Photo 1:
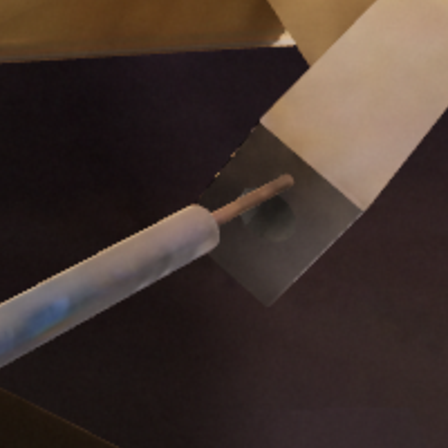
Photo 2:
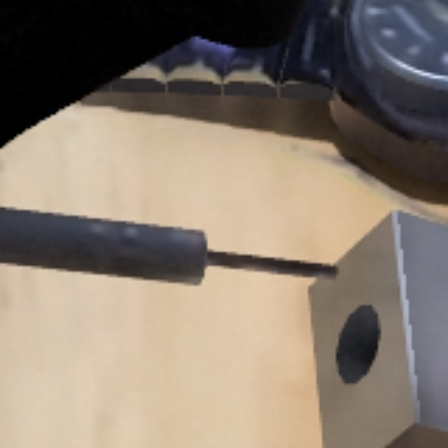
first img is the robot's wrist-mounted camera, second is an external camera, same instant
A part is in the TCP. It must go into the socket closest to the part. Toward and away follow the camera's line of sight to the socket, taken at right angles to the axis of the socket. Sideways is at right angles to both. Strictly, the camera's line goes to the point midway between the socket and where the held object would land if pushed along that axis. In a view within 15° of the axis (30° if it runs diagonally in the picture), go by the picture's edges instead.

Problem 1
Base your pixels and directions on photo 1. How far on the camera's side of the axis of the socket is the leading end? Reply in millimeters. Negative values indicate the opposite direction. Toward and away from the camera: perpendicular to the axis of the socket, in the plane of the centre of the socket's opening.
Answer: +8.7
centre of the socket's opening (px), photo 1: (266, 214)
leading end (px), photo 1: (288, 180)
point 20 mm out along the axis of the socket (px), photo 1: (178, 313)
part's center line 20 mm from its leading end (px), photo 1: (165, 246)
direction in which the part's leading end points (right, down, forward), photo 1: [0.75, -0.32, 0.58]
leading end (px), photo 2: (335, 272)
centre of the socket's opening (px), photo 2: (357, 344)
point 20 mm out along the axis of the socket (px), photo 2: (188, 296)
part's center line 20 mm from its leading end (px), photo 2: (146, 251)
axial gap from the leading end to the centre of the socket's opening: 1.4 mm
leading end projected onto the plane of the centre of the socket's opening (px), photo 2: (346, 276)
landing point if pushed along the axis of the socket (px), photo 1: (294, 173)

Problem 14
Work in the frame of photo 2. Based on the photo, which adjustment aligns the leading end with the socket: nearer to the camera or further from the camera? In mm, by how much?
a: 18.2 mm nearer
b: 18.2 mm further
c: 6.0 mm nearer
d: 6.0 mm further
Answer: c
